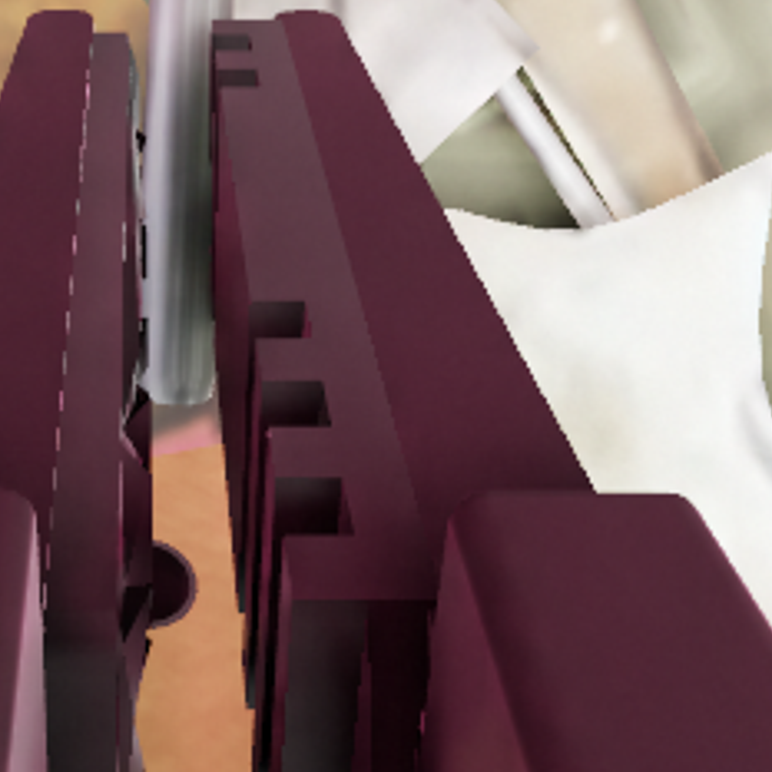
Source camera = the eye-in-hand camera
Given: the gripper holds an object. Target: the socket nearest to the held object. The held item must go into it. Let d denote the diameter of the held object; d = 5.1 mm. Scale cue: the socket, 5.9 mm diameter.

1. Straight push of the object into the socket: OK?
No. Swing the object's back end 3° to the right and 23° toward the viewer, pivoting on its leading end. Shift the object 3.3 mm away from the viewer. Then push it straight in.
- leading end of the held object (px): x=172, y=392
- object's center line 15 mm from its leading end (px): x=185, y=132
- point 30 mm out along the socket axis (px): x=185, y=184
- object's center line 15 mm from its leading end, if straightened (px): x=196, y=165
